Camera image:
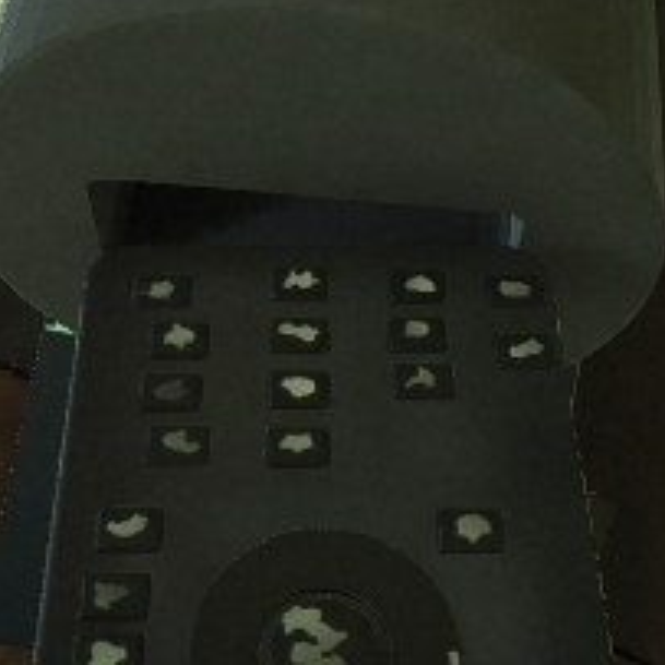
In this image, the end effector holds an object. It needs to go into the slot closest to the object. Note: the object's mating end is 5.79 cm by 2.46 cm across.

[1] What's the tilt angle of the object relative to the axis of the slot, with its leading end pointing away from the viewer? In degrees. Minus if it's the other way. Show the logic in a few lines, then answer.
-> If it were straight, the object would be seen about 59° from end-on
It's seen about 51° from end-on
Its tail end leans 59 - 51 = 8° toward the viewer, so its leading end points away from the viewer
Final answer: +8
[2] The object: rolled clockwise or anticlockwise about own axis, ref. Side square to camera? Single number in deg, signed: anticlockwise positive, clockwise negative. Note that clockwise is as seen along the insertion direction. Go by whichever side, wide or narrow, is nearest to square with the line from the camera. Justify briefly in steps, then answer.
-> Across its leading end, its midline runs from (113, 296) to (519, 296)
Square to the camera, that would run from (114, 299) to (520, 293)
So it's rolled about 1° clockwise
Final answer: -1
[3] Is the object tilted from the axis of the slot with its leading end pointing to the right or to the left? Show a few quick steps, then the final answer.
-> Leading end at (316, 296)
30 mm back along its center line: (319, 497)
If it were straight, that would be at (290, 511)
The difference has a component of 27.1 px to the right
At about 8.47 px/mm, that's 27.1 / 8.47 = 3.2 mm
Its tail end leans asin(3.2 / 30) = 6° that way, so its leading end points to the left
Final answer: Left
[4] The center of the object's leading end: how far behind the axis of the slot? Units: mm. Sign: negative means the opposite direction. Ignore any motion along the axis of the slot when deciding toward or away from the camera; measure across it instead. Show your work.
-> Leading end at (316, 296), slot at (302, 248)
Gap along the axis ≈ 10.7 mm
Pushed straight in, it lands at (325, 229)
Its miss has a component of 21.0 px toward the viewer
Scale that way ≈ 3.99 px/mm
Offset = 21.0 / 3.99 = 5.3 mm
Final answer: -5.3
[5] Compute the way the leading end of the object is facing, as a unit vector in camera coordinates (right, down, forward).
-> [-0.01, -0.73, 0.68]
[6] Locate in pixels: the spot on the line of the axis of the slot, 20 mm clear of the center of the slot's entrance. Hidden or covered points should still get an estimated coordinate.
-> (285, 375)
